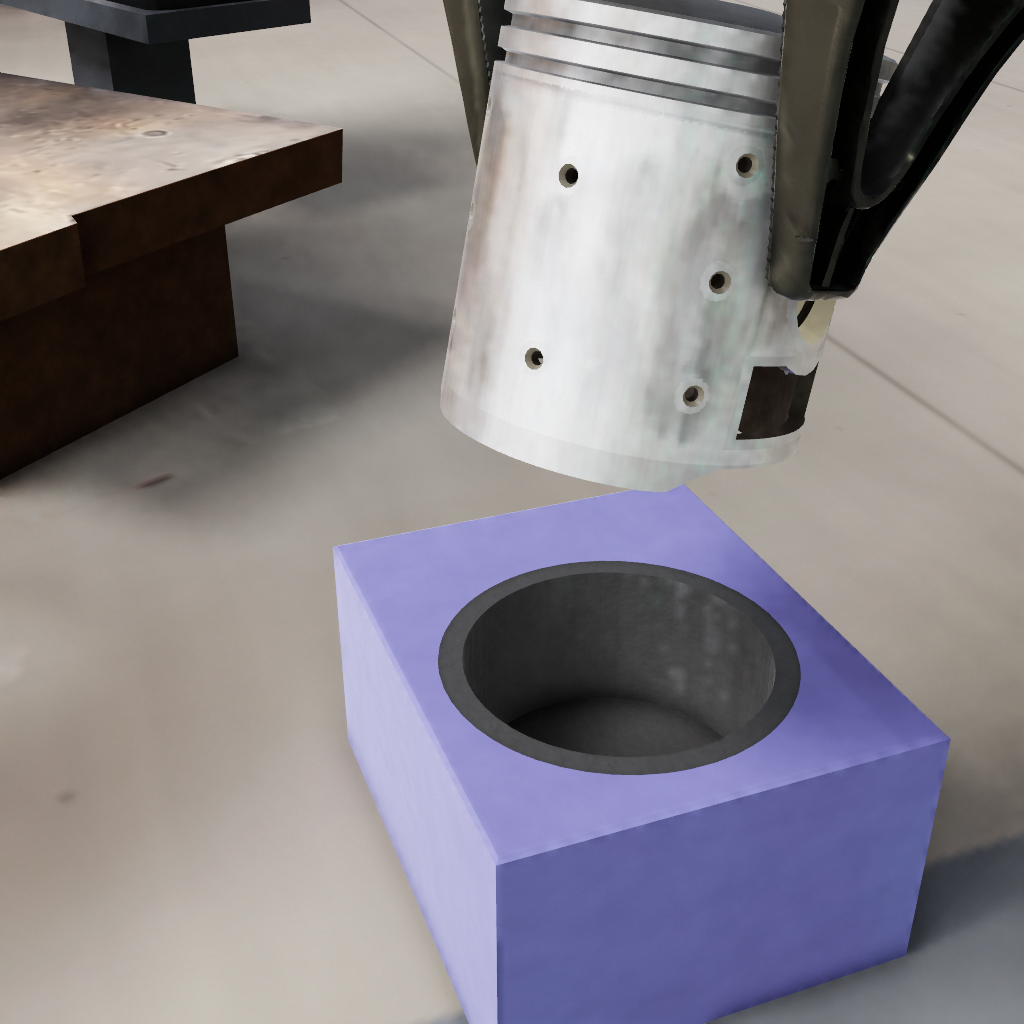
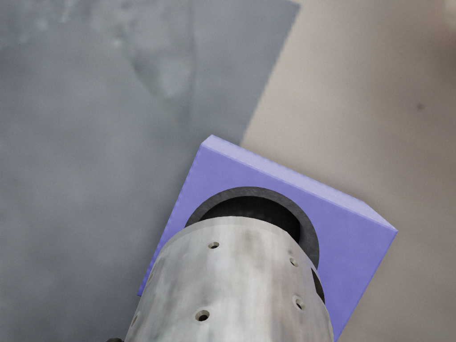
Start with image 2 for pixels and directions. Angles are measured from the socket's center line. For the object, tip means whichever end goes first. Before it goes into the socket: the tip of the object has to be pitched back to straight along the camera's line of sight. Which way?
Away from the lens

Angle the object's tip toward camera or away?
away

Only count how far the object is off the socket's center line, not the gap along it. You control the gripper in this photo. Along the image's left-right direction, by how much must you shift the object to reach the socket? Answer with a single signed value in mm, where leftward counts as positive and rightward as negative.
-4.9 mm

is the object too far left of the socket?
yes

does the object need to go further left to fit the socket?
no

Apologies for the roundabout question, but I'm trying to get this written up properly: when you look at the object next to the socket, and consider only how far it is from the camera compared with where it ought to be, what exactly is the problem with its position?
It's too close to the camera

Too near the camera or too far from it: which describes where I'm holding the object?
Too near the camera.
